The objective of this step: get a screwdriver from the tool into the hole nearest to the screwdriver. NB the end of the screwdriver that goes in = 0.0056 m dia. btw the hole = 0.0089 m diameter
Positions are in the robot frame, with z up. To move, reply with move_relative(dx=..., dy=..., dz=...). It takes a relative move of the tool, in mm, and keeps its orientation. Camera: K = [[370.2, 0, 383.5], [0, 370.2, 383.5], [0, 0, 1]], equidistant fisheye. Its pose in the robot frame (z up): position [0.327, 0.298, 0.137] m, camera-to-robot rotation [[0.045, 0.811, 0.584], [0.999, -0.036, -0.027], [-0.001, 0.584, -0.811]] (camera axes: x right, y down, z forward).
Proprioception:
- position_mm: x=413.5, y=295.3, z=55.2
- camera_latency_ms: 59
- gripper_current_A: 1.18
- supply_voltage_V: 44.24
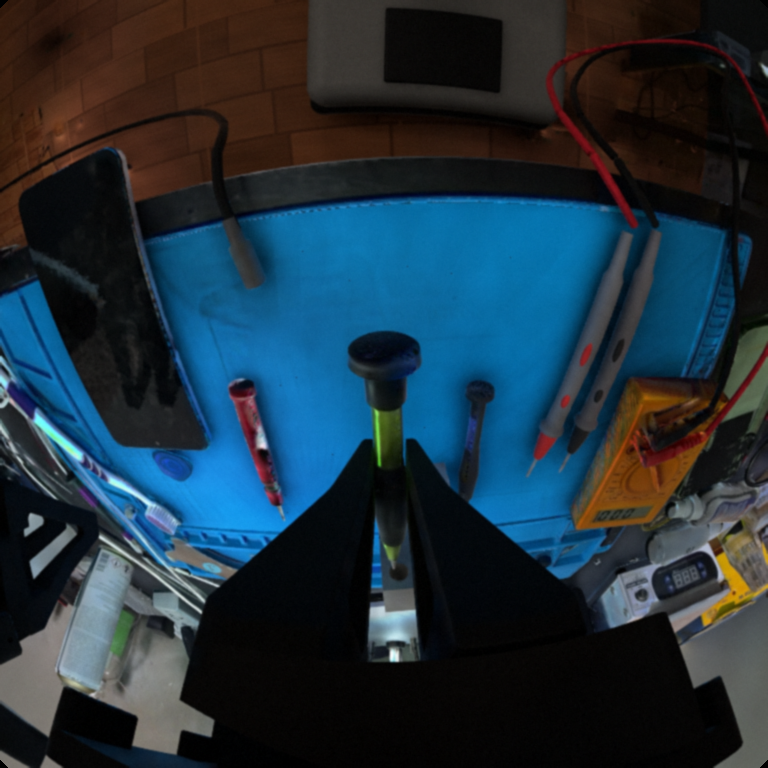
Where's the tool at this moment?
x=413.5, y=295.3, z=55.2
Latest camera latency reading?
59 ms
